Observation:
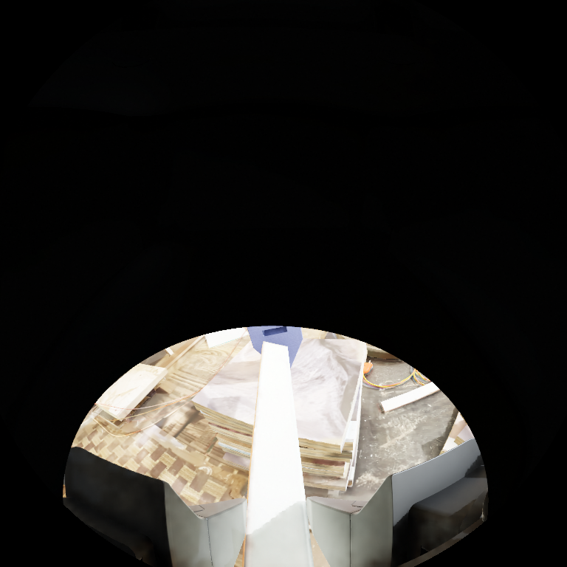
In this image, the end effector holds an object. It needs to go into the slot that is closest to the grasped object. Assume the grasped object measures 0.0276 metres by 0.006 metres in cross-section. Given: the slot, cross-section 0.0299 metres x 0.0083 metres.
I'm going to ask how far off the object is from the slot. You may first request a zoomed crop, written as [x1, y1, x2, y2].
[210, 310, 330, 430]
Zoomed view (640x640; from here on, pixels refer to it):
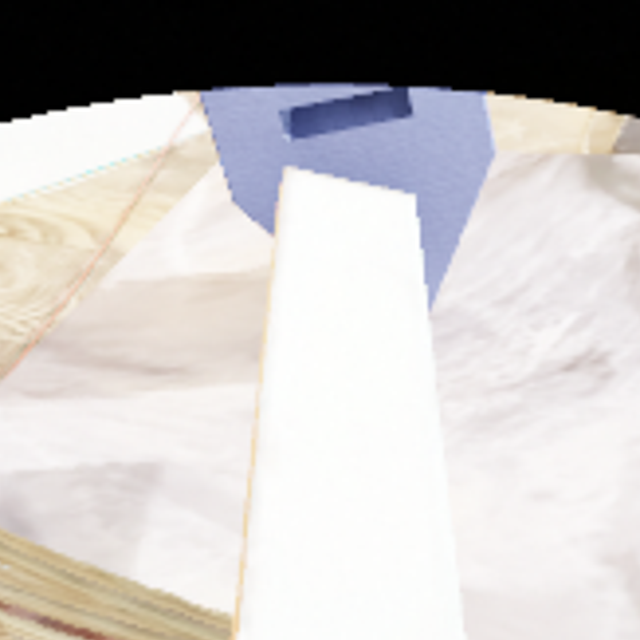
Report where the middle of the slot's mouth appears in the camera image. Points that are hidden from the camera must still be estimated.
(346, 113)
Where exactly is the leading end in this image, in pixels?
(346, 193)
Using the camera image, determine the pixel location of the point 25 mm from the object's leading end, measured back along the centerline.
(346, 254)
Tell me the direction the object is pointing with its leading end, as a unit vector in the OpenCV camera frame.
[-0.04, -0.20, 0.98]
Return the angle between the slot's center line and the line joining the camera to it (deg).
29
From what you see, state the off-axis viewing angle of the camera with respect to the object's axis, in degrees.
28
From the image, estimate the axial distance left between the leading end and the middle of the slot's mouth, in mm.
27.4
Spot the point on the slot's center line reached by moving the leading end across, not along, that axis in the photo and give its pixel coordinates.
(347, 176)
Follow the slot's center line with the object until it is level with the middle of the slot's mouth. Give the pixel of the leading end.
(346, 129)
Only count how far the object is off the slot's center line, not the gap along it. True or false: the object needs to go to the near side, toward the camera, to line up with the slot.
True
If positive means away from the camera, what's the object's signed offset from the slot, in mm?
+4.1 mm
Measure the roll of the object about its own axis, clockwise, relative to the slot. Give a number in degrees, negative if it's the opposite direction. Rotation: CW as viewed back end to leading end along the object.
27
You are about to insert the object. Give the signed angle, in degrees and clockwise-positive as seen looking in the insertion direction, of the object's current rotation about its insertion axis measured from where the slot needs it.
+27°
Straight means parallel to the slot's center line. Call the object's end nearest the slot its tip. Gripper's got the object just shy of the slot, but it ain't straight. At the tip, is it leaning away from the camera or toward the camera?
Away
